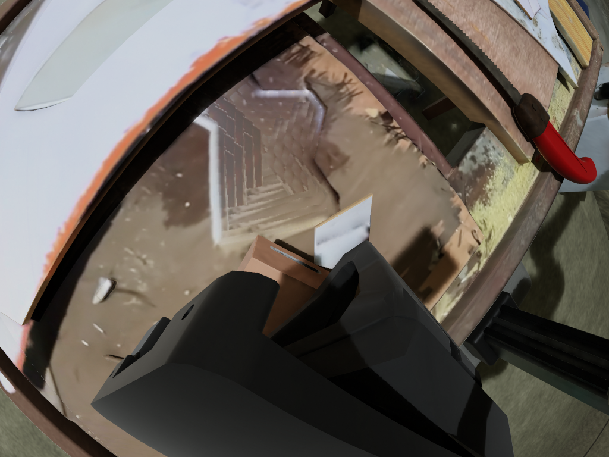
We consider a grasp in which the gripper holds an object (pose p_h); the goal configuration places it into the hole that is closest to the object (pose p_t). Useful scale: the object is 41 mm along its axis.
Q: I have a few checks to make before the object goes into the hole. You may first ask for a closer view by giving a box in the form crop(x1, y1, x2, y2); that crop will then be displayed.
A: crop(230, 160, 420, 350)
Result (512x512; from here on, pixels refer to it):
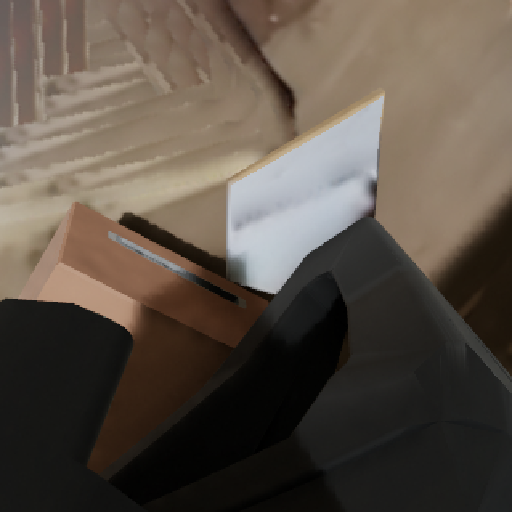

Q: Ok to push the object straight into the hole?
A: Not yet. Shift the object 11.0 mm to the left and 4.7 mm away from the viewer. Then guide it straight in.

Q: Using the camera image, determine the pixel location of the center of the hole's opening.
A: (178,270)

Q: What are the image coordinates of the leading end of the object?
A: (242,288)

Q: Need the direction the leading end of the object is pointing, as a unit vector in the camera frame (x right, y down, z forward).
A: [-0.52, 0.81, 0.29]

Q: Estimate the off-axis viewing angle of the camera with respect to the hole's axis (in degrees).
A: 66

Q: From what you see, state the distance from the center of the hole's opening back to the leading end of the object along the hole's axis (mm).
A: 6.2

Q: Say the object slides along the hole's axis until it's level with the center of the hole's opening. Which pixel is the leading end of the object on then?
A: (223,314)

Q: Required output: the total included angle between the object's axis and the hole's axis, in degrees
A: 1
